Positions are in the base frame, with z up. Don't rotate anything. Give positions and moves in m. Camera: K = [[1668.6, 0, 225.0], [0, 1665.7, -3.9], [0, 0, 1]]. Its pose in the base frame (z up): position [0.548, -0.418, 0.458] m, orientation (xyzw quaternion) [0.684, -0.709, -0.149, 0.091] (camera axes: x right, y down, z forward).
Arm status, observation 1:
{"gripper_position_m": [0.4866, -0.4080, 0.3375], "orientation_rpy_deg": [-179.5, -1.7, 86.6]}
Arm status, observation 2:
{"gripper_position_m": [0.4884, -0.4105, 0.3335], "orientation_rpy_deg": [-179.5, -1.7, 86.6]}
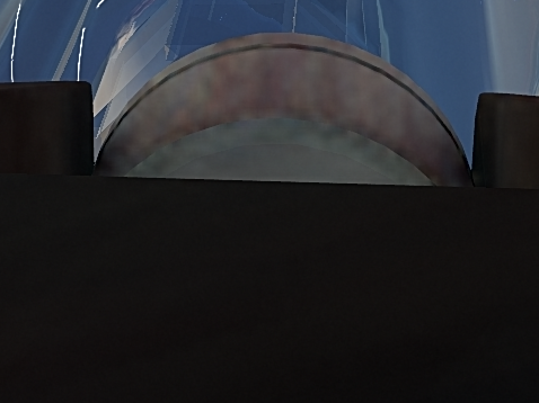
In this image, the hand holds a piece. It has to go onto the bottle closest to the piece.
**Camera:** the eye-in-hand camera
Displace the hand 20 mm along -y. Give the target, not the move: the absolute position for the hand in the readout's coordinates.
[0.4884, -0.4305, 0.3335]
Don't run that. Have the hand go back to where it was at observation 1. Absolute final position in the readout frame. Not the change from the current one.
[0.4866, -0.4080, 0.3375]
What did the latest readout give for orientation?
[-179.5, -1.7, 86.6]
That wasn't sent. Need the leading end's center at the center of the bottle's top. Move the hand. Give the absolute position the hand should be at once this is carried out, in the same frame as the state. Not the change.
[0.4903, -0.4064, 0.3311]
